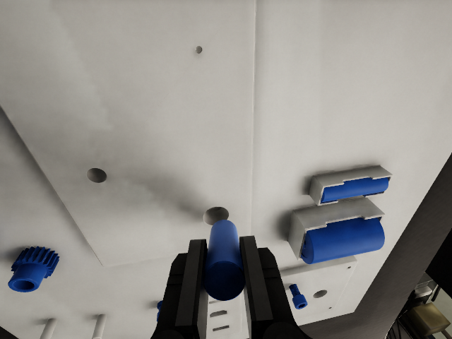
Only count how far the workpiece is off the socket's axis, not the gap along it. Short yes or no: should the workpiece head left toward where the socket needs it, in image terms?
Yes
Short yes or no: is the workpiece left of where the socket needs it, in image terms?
No
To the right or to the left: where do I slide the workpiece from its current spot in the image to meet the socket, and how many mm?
To the left, 2.7 mm
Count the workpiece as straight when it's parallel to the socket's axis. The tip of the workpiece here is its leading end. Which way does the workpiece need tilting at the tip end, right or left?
Left
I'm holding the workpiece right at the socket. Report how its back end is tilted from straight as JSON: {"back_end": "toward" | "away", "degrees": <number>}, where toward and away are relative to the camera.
{"back_end": "toward", "degrees": 29}
